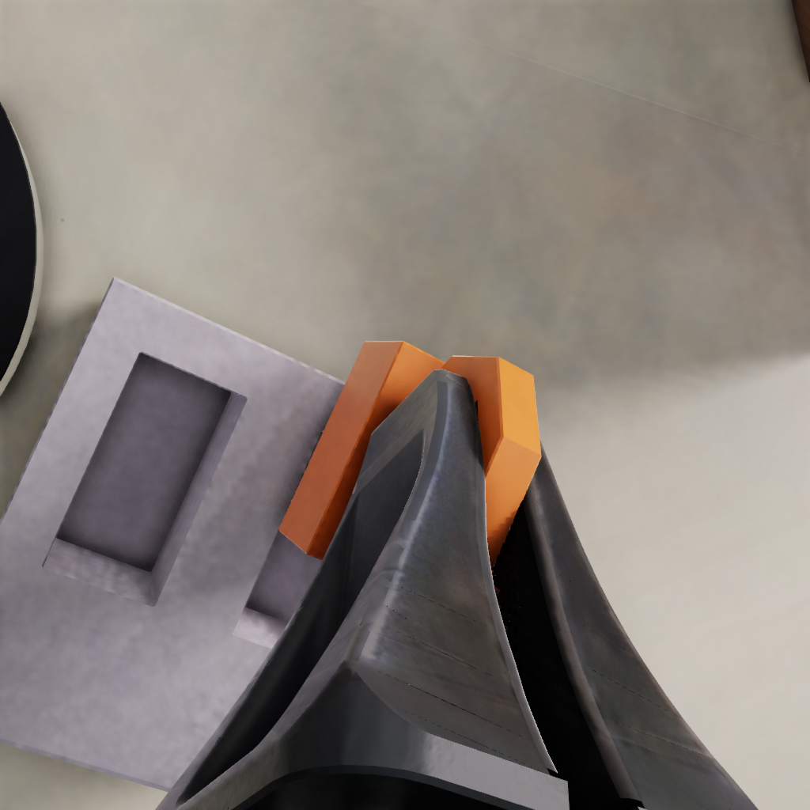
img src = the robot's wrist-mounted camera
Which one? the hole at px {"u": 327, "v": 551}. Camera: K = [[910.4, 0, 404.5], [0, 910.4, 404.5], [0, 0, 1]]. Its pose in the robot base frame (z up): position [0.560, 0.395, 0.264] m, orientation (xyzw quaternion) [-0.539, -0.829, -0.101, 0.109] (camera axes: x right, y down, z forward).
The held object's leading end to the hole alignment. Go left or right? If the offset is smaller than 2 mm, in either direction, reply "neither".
left
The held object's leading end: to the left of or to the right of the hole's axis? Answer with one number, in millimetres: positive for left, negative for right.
-5
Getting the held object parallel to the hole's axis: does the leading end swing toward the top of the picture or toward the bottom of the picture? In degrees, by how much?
down, 1°
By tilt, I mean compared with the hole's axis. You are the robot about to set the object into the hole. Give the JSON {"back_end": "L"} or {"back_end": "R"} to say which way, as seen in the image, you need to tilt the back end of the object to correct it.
{"back_end": "L"}
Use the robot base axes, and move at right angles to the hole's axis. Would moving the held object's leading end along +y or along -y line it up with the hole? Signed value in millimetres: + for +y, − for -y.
+4
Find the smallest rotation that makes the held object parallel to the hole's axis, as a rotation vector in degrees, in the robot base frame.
[4, 1, 0]
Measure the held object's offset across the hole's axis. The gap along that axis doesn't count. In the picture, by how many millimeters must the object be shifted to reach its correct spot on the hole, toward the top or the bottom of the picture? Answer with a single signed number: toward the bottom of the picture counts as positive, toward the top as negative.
+21 mm
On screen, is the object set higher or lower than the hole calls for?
higher
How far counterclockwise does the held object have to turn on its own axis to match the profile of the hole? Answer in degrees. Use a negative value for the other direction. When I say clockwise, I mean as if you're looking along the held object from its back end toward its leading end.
+1
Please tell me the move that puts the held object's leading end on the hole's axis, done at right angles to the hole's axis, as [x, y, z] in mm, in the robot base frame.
[21.0, 3.8, 0.0]
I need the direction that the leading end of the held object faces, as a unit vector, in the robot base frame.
[0.02, -0.07, -1.00]
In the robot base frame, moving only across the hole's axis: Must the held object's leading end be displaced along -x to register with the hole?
no
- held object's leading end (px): (361, 453)
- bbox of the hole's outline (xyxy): [232, 430, 417, 670]
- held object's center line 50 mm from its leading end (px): (470, 491)
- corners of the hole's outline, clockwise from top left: (322, 430), (417, 471), (332, 670), (232, 634)
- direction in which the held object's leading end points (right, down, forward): [-0.36, -0.06, 0.93]
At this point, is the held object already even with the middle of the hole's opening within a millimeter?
no
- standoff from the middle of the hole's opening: 8 mm
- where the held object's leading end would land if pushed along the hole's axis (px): (352, 449)
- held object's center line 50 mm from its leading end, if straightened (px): (446, 488)
